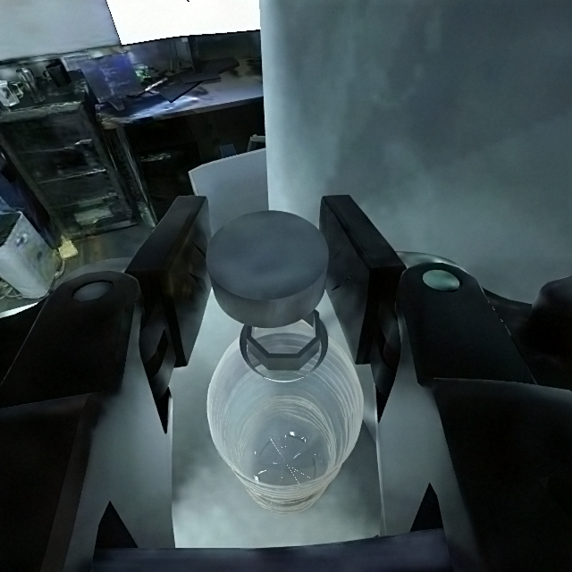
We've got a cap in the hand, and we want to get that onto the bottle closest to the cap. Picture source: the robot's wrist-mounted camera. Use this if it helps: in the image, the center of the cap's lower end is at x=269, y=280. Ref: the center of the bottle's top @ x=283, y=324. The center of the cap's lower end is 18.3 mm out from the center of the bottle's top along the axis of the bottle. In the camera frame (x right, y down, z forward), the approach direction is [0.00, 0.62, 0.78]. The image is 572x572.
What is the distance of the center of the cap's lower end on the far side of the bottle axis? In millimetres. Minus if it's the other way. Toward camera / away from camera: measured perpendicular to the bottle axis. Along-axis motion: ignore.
2
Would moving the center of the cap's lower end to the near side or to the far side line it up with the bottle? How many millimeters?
2 mm to the near side
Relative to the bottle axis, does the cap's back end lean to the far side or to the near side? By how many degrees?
1 degree to the near side
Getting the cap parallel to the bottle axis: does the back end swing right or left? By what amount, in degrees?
0 degrees
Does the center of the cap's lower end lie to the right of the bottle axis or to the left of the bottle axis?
left
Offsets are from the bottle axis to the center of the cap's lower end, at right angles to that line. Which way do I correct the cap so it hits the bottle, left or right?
right
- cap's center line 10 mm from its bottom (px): x=267, y=252
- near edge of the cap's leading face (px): x=270, y=328
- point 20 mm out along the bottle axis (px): x=282, y=281
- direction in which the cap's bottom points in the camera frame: [0.01, 0.61, 0.79]
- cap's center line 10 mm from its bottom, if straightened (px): x=267, y=252
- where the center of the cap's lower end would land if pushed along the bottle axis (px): x=272, y=320
